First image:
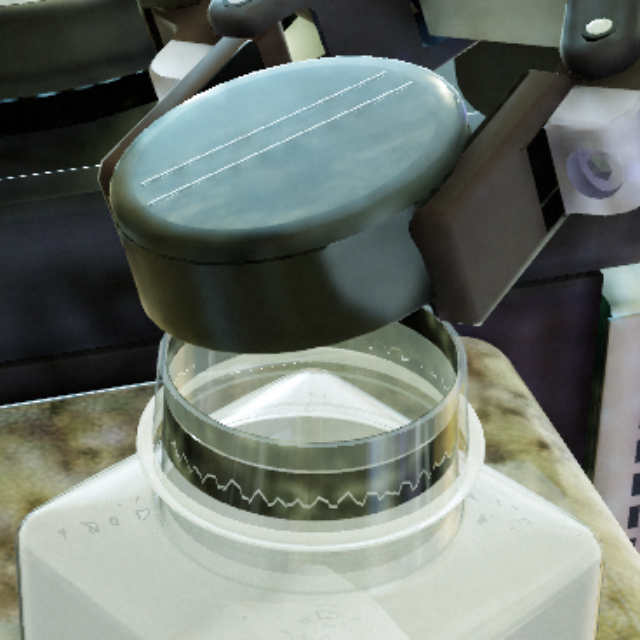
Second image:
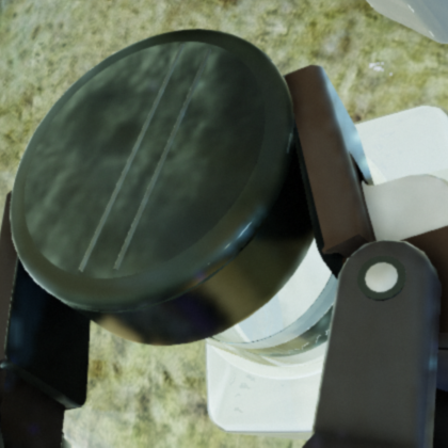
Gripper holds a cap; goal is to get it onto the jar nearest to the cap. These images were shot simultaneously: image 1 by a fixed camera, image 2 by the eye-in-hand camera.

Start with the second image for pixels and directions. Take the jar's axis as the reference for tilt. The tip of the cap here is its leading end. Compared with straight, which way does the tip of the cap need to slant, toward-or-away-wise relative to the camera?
Toward the camera
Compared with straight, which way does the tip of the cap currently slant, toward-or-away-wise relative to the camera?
Away from the camera
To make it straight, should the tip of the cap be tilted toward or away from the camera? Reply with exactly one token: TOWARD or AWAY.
TOWARD
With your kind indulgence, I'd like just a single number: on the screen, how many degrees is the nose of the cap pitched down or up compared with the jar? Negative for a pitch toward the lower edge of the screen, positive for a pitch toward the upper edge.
-13.7°
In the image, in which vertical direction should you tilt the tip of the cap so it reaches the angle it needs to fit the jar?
Up
